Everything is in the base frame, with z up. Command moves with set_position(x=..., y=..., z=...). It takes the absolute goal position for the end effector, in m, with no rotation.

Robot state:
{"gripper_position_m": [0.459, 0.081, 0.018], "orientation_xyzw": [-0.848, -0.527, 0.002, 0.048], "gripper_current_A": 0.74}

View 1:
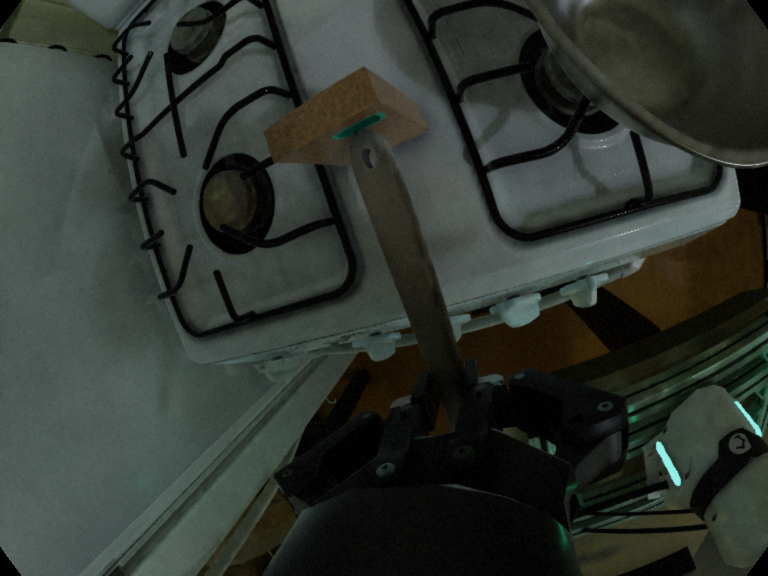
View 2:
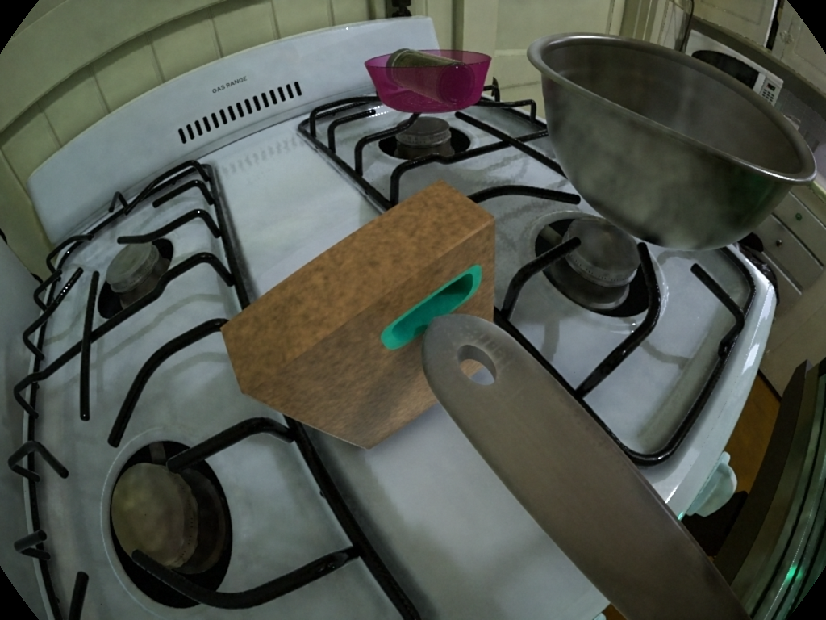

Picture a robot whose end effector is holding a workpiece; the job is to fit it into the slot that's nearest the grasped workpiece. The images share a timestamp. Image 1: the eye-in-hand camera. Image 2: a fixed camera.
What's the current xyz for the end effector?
[0.459, 0.081, 0.018]
